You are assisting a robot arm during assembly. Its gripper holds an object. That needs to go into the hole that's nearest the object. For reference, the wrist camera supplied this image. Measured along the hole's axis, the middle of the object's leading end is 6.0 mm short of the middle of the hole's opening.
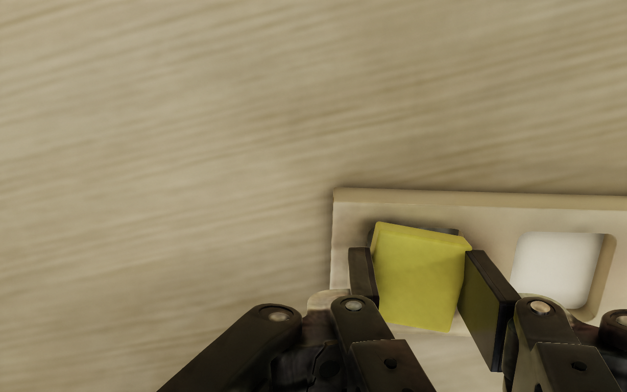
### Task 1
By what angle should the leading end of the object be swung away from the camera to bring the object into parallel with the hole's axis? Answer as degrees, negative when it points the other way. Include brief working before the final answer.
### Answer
Leading end at (409, 270)
10 mm back along its center line: (415, 282)
If it were straight, that would be at (413, 286)
The difference has a component of 3.7 px nearer to the camera
At about 2.64 px/mm, that's 3.7 / 2.64 = 1.4 mm
Its tail end leans asin(1.4 / 10) = 8° that way, so its leading end points further from the camera
Answer: -8

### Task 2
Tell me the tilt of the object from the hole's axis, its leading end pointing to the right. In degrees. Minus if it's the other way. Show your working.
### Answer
Leading end at (409, 270)
10 mm back along its center line: (415, 282)
If it were straight, that would be at (413, 286)
The difference has a component of 2.3 px to the right
At about 3.12 px/mm, that's 2.3 / 3.12 = 0.7 mm
Its tail end leans asin(0.7 / 10) = 4° that way, so its leading end points to the left
Answer: -4

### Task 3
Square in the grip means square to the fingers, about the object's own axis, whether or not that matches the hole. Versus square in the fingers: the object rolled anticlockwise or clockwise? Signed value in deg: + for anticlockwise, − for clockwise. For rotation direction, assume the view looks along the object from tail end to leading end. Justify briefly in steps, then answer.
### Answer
Across its leading end, its midline runs from (366, 262) to (453, 278)
Square in the fingers, that would run from (365, 270) to (454, 271)
So it's rolled about 10° clockwise
Answer: -10

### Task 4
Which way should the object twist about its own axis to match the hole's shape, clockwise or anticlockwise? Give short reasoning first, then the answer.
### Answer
Across its leading end, its midline runs from (366, 262) to (453, 278)
Matched to the hole, that would run from (365, 269) to (454, 272)
So it's rolled about 9° clockwise
Answer: anticlockwise

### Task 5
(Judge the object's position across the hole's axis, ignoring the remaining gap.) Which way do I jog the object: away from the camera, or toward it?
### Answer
away

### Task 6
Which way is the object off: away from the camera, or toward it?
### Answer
toward
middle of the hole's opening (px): (411, 273)
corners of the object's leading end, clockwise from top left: (375, 219), (464, 236), (442, 319), (357, 304)
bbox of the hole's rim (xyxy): [361, 225, 466, 317]
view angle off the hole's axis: 32°
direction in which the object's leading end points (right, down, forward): [0.01, -0.24, 0.97]
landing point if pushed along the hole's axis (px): (407, 261)
